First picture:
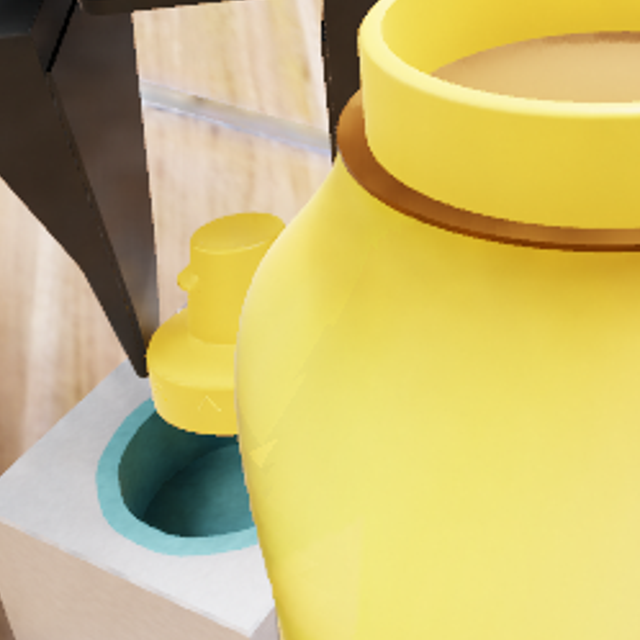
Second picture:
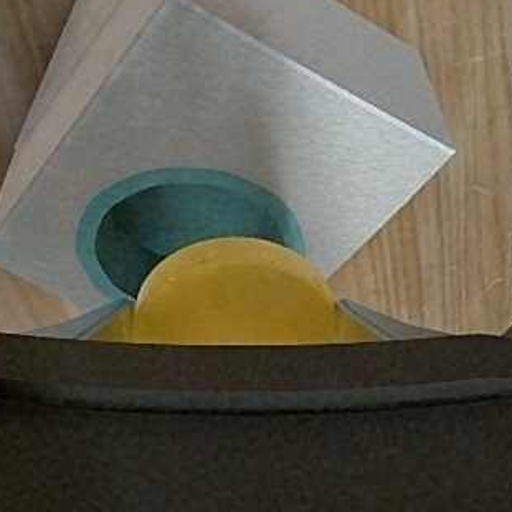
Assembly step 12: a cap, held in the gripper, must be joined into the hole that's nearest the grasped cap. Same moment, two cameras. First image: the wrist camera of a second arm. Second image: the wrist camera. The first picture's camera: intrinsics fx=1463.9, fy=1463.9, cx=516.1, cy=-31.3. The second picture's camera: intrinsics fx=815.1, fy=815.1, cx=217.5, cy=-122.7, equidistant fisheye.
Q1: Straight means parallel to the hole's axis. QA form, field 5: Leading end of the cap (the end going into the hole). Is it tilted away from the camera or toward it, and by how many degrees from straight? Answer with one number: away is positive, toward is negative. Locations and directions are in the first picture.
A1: -13°
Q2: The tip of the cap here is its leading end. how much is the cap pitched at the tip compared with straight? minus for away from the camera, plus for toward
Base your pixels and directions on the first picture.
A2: +13°
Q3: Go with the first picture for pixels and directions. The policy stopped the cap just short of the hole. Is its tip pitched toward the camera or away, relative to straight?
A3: Its tip is pitched toward the camera.
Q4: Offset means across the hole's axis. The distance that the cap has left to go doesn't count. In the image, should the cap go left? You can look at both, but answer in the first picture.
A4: Yes
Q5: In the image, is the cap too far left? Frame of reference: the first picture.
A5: No
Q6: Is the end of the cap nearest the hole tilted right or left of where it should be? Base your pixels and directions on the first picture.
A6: left
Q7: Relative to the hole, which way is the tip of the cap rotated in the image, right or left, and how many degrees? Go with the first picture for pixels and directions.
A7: Left, 3 degrees
